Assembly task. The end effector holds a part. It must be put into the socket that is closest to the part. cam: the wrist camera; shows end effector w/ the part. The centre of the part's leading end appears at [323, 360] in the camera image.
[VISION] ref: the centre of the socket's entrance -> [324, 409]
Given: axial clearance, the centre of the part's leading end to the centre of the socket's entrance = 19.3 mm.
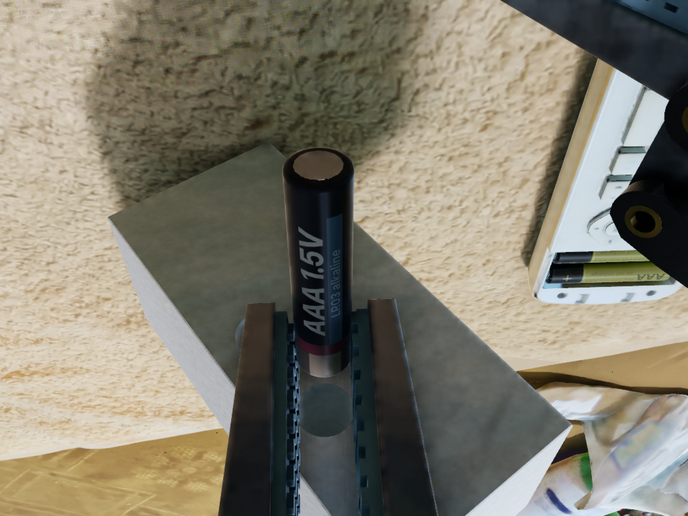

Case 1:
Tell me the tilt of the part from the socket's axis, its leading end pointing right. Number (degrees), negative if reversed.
0
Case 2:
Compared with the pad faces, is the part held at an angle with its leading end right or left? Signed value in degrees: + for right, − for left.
-1
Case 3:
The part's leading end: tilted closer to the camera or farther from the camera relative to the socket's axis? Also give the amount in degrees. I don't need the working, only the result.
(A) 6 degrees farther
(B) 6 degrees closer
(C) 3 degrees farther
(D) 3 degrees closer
B
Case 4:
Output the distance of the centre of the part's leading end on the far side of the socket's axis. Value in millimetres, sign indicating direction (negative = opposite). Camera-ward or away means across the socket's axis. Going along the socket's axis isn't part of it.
0.0
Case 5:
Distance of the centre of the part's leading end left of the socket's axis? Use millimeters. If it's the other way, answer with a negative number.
-0.2
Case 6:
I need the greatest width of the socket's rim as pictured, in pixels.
59 px
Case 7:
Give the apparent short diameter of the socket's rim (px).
53 px
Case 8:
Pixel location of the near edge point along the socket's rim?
[325, 437]
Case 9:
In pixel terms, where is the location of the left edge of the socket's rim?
[295, 410]
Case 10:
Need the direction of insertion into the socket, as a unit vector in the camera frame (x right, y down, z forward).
[0.00, 0.65, 0.76]
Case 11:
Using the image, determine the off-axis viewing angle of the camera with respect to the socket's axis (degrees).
28 degrees
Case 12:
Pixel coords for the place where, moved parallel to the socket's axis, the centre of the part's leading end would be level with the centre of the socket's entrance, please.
[325, 409]
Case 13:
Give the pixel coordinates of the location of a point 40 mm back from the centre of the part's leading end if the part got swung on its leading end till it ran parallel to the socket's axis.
[318, 210]
